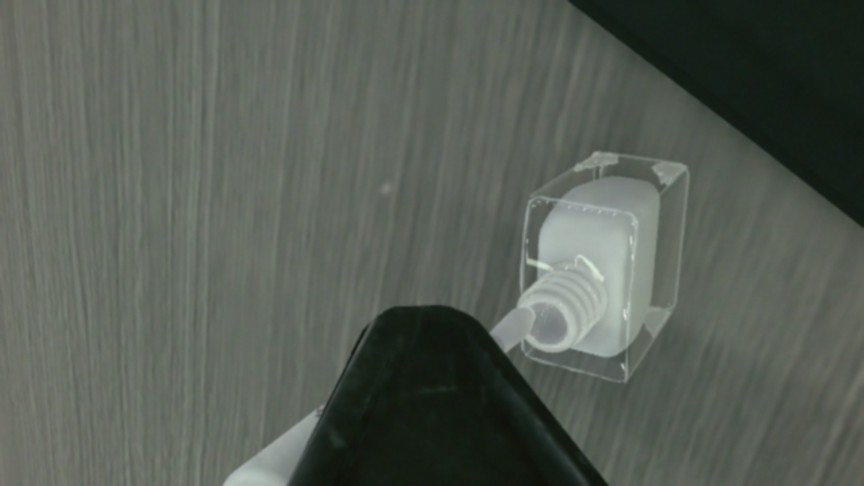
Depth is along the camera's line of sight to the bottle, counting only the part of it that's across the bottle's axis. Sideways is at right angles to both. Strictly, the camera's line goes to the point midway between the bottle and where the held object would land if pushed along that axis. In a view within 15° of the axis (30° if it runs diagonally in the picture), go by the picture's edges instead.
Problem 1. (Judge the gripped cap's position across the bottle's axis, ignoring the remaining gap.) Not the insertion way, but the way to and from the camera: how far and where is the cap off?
4.3 mm too close to the camera
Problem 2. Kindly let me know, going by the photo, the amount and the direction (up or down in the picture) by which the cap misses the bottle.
Up, 2.8 mm
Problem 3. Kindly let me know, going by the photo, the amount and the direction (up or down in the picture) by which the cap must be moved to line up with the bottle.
Down, 2.8 mm
